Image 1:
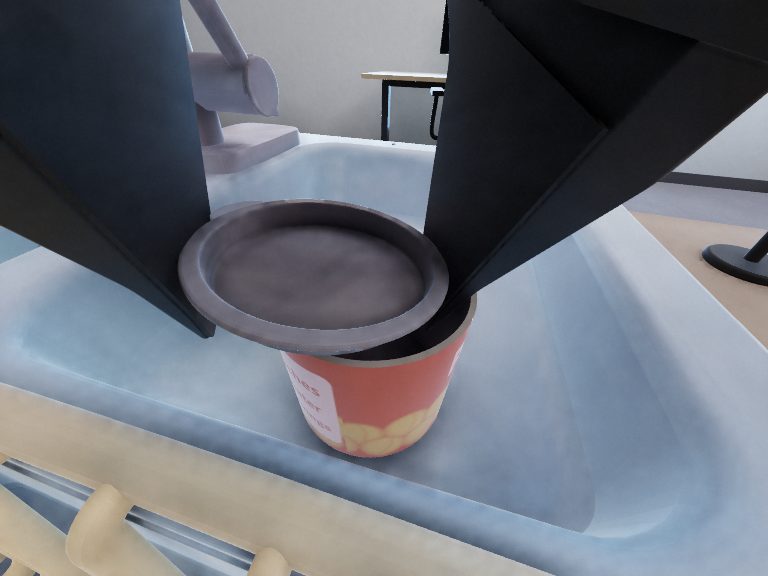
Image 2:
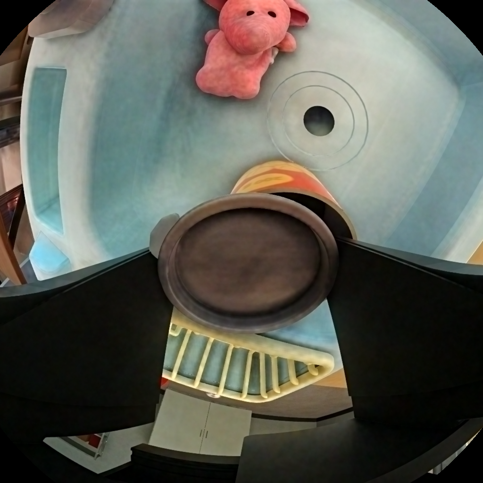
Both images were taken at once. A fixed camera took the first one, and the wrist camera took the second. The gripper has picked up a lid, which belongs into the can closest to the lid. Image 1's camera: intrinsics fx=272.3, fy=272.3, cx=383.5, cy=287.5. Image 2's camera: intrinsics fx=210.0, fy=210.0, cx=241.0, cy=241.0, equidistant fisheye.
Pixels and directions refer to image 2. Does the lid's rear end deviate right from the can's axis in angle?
Yes

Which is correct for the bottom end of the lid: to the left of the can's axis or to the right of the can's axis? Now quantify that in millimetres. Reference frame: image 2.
13 mm left

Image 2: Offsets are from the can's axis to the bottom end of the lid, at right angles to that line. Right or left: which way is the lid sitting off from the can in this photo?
left
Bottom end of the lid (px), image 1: [326, 273]
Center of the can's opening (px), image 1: [372, 280]
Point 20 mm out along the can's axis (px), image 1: [372, 220]
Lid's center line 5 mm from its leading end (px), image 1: [327, 258]
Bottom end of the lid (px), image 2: [248, 269]
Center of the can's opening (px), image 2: [282, 262]
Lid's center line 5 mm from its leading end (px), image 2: [249, 278]
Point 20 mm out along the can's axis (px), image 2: [283, 301]
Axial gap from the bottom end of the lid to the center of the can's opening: 4 mm
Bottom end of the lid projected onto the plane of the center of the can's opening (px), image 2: [249, 262]
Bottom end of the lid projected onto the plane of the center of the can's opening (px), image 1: [328, 285]

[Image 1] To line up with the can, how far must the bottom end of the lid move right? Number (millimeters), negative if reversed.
13

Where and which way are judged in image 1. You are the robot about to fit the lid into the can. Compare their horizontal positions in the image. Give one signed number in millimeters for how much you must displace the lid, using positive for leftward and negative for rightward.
-13 mm

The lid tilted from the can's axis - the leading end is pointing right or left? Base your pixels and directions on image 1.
Left

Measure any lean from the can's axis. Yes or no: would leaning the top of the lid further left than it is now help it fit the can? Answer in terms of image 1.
yes

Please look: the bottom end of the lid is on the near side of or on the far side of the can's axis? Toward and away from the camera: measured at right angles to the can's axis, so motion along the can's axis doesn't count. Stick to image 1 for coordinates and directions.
Near side

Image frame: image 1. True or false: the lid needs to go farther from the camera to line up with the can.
True
